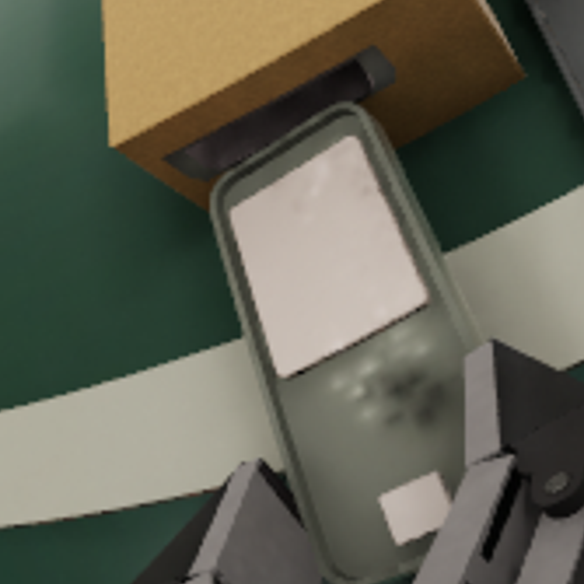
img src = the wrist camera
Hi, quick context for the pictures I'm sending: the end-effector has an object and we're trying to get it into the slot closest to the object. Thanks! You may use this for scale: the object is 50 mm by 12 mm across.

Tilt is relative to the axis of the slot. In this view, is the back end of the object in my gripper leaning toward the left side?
No
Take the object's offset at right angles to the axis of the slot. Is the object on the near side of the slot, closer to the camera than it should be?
No
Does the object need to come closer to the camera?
Yes.
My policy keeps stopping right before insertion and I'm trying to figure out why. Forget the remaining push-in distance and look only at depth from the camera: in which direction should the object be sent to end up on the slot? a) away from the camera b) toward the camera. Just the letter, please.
b
